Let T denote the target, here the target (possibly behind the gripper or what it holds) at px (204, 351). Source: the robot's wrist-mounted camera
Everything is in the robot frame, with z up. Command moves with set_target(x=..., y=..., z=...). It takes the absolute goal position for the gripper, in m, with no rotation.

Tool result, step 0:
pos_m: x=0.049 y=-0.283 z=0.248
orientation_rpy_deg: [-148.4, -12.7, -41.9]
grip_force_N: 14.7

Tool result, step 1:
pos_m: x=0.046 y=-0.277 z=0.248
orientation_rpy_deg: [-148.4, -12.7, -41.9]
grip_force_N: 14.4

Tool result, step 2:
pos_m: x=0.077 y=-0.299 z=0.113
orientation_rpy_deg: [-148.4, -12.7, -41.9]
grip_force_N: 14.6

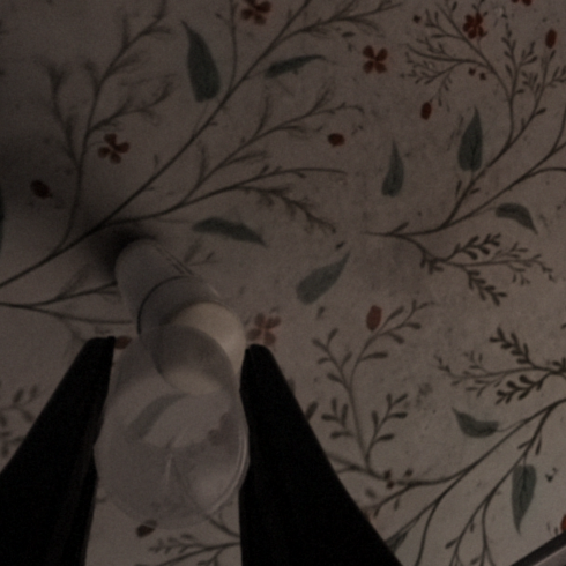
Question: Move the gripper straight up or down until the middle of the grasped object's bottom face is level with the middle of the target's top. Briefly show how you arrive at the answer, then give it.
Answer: Now at x=0.077 y=-0.299 z=0.113
Move by x=0.000 y=0.000 z=-0.012
x: 0.077 + 0.000 = 0.077
y: -0.299 + 0.000 = -0.299
z: 0.113 - 0.012 = 0.101
So: set_target(x=0.077, y=-0.299, z=0.101)
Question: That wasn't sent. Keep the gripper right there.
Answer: set_target(x=0.077, y=-0.299, z=0.113)
